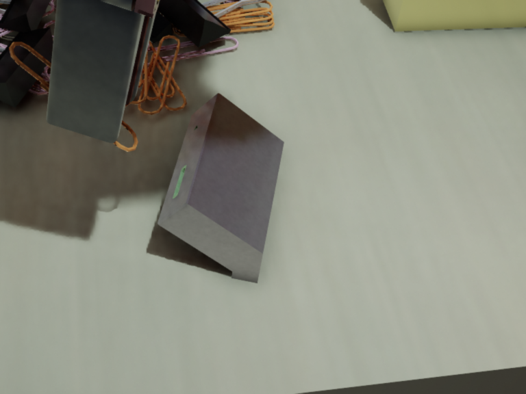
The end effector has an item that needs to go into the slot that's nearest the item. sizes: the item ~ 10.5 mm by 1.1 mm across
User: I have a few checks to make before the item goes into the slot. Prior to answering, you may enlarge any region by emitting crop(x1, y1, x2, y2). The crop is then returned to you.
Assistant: crop(100, 120, 220, 240)
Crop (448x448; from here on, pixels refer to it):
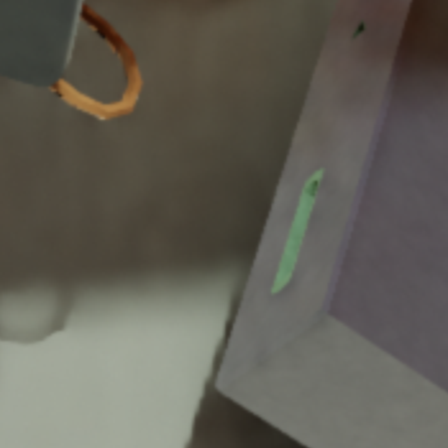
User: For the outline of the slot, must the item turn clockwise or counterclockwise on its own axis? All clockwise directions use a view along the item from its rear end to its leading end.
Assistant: clockwise
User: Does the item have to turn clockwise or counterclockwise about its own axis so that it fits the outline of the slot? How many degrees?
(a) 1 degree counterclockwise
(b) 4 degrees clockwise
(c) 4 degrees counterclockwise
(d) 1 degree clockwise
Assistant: b
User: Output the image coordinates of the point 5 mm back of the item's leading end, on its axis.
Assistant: (90, 63)
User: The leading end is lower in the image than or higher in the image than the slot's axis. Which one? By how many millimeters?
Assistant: higher, 2 mm
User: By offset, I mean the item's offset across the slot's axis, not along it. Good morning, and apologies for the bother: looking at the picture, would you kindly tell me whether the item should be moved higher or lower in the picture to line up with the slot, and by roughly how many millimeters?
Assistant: Lower, by 2 mm
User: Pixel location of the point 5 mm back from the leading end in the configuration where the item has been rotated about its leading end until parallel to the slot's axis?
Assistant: (87, 67)
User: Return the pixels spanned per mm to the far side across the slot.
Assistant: 3.8
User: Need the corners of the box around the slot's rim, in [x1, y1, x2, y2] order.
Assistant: [274, 176, 320, 285]
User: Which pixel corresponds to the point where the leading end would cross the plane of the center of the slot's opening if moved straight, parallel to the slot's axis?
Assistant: (309, 216)
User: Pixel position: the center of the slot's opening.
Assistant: (297, 230)
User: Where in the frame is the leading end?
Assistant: (136, 100)
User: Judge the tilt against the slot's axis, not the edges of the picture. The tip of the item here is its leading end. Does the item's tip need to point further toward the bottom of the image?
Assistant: No
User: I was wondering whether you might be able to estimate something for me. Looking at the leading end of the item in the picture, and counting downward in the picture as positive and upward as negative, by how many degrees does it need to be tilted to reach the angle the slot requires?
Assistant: -4°
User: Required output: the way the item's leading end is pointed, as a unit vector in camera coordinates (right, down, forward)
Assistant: [0.69, 0.58, 0.43]
